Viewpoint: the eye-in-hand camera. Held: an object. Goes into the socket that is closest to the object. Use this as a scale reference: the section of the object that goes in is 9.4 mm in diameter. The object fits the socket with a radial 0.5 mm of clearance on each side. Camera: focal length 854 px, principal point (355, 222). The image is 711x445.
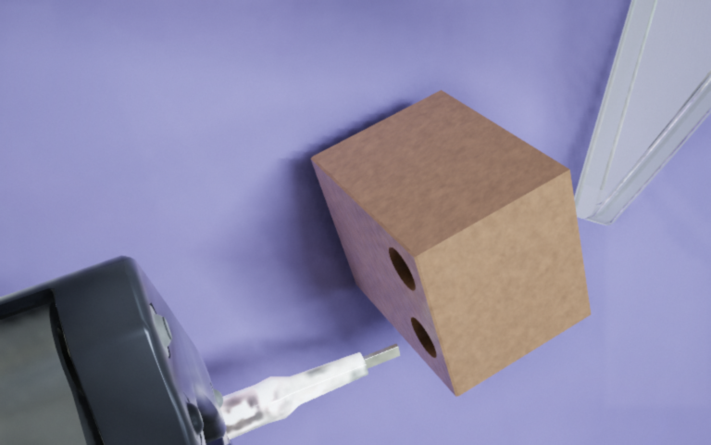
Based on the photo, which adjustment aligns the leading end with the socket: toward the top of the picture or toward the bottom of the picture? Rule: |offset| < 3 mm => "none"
none

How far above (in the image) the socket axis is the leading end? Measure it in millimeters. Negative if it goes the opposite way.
0.6

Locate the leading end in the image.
(398, 349)

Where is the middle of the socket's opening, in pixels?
(423, 337)

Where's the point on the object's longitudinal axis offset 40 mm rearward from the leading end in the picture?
(227, 417)

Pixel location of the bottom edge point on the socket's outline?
(435, 358)

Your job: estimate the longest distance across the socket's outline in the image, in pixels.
47 px

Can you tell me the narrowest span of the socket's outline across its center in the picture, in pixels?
11 px

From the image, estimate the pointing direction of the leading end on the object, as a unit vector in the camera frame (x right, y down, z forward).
[0.92, -0.33, 0.19]

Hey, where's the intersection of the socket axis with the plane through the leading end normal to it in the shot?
(401, 350)

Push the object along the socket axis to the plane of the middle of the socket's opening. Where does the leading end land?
(419, 336)

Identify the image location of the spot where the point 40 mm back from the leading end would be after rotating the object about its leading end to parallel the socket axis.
(239, 443)

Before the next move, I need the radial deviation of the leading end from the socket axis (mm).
2.8 mm
